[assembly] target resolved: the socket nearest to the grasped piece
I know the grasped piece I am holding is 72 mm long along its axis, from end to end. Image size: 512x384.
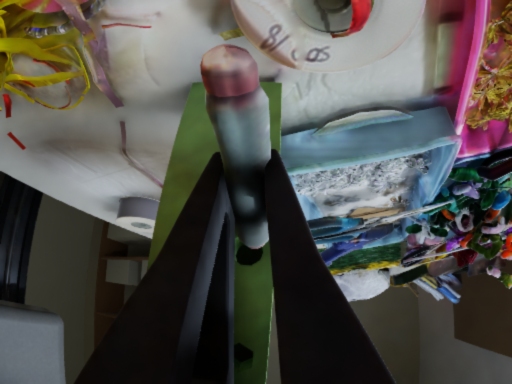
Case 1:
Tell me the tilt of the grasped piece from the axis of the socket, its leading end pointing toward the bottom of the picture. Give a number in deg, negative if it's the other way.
14
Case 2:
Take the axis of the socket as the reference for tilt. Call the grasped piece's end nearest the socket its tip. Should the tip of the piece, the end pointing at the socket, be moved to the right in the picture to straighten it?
No
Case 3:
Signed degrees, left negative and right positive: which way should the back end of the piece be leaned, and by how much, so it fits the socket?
+2°
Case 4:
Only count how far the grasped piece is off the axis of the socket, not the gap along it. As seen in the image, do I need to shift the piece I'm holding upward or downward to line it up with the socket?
downward
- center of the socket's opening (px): (247, 249)
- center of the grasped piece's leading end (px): (255, 241)
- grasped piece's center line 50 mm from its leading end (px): (240, 140)
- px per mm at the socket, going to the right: 2.6
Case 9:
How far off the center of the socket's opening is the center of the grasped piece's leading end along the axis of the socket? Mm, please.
Hard to tell when looking along the axis: roughly 0 to 6 mm. A look from the side would help.
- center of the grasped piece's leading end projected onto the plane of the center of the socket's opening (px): (255, 242)
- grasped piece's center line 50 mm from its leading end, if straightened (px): (246, 186)
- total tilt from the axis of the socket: 14°
